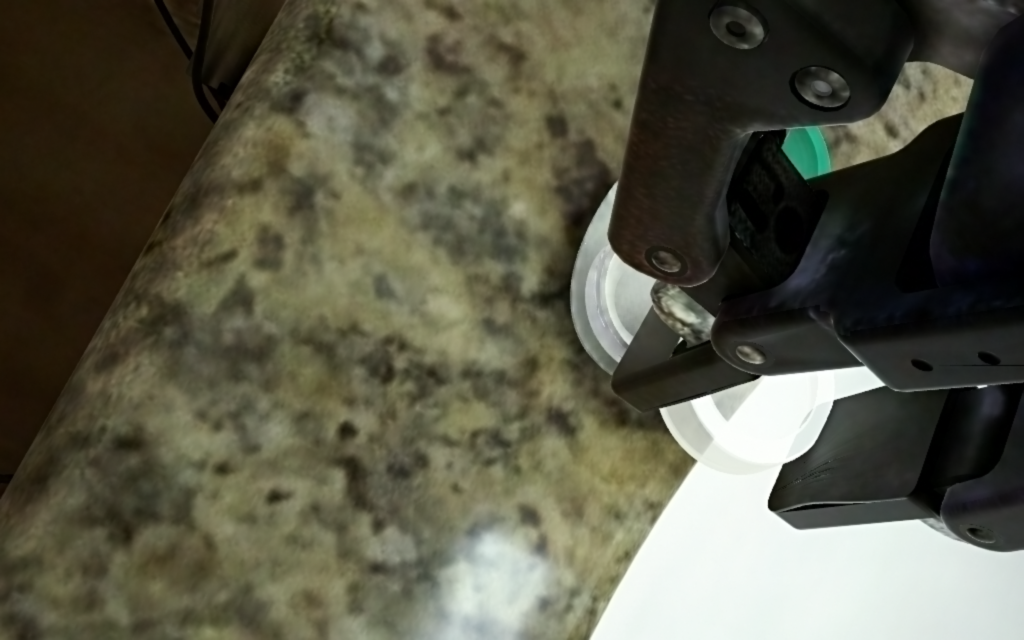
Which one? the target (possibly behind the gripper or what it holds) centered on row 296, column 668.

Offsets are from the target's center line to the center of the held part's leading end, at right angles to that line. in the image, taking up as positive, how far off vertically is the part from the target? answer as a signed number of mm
-18 mm
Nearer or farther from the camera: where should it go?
nearer
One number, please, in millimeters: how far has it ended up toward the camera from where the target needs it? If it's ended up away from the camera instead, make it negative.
-2 mm
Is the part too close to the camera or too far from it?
Too far
